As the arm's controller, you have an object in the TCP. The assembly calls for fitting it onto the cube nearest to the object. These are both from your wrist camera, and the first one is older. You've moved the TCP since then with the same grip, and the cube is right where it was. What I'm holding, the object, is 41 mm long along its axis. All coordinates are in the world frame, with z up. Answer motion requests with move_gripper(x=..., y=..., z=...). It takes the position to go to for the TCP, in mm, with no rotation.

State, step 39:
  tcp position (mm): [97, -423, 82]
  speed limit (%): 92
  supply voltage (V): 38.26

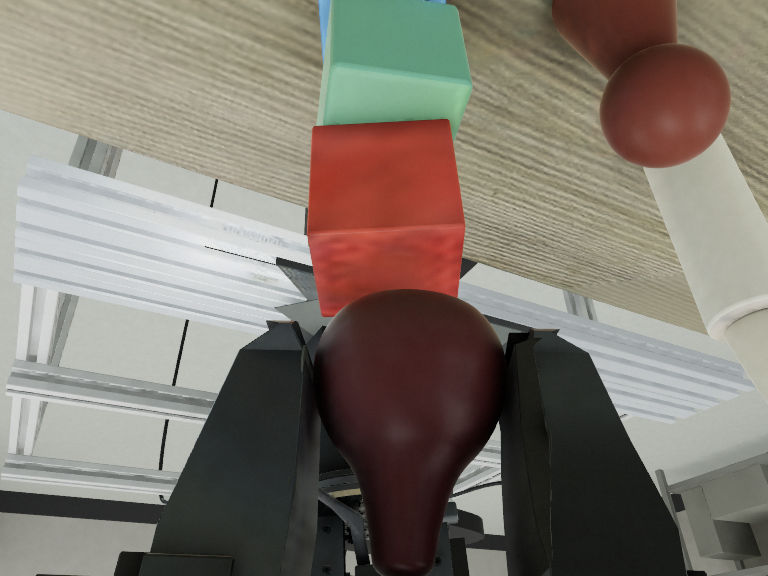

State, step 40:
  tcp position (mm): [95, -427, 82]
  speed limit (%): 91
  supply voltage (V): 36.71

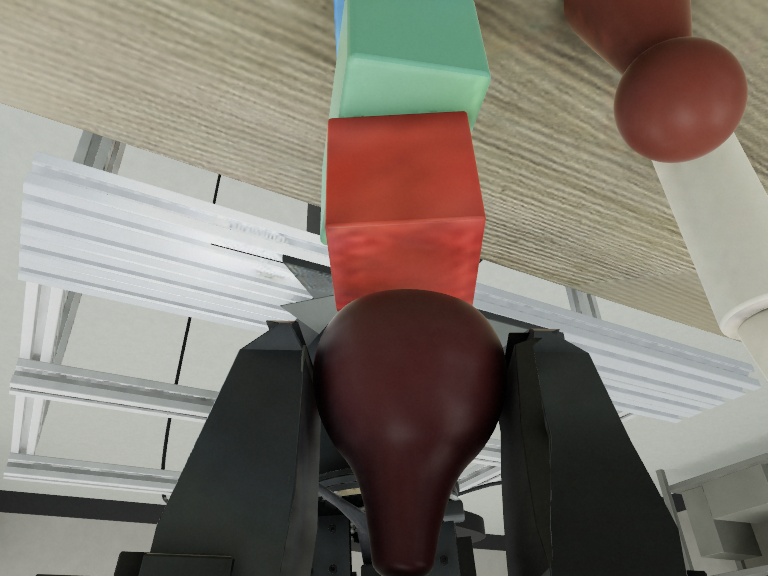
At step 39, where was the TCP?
[97, -423, 82]

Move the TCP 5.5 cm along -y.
move_gripper(x=95, y=-482, z=82)

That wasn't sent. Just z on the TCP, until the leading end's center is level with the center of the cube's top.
move_gripper(x=95, y=-427, z=67)
